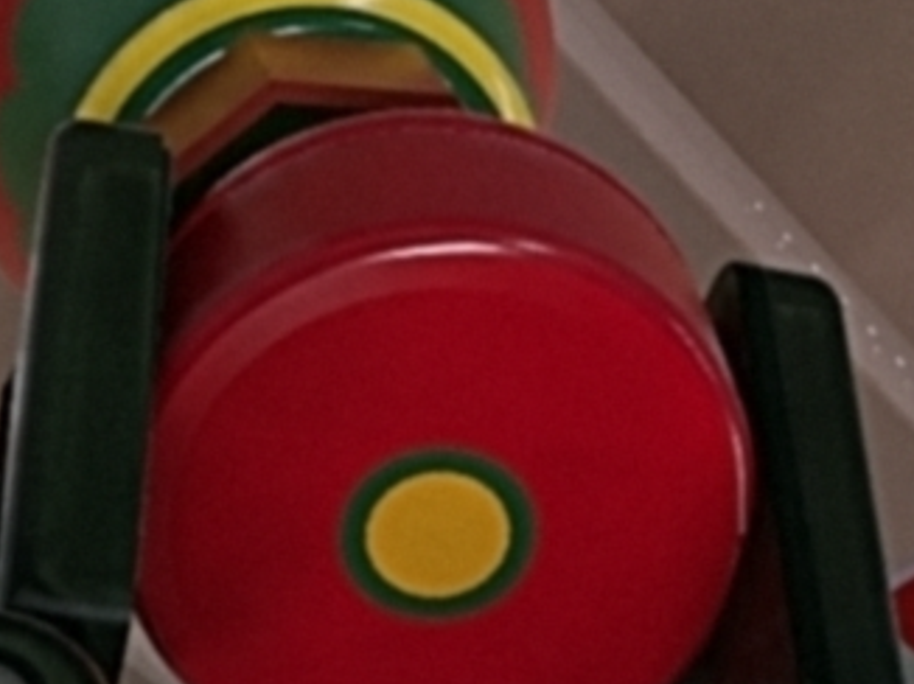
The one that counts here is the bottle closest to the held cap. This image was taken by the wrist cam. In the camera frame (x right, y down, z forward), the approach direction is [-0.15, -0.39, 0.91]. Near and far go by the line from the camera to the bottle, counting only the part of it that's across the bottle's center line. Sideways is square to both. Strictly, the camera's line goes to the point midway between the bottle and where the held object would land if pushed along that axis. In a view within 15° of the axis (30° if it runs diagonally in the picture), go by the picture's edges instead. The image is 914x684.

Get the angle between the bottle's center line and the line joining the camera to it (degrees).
21

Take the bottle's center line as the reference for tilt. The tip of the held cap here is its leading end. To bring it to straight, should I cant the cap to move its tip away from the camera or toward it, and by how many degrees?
Tip away from the camera, 2°

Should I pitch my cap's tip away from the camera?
Yes.

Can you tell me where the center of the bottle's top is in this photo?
(336, 298)

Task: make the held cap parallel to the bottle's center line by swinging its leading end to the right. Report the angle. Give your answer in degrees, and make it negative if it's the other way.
-7

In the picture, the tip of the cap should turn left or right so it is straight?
left

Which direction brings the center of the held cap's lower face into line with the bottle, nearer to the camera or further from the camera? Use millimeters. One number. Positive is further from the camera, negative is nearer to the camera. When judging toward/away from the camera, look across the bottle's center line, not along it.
-3

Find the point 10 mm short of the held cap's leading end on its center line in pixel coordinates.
(426, 457)

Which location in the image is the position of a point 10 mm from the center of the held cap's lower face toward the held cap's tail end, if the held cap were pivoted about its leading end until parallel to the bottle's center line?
(443, 445)

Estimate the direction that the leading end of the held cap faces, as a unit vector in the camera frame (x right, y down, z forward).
[-0.05, -0.46, 0.88]

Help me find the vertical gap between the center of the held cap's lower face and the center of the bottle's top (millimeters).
12

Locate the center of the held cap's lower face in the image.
(414, 381)

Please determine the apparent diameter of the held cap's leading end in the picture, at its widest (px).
586

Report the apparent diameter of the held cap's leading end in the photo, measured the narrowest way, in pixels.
524

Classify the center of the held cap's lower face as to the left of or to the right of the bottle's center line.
right

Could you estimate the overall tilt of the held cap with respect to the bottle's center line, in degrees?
7
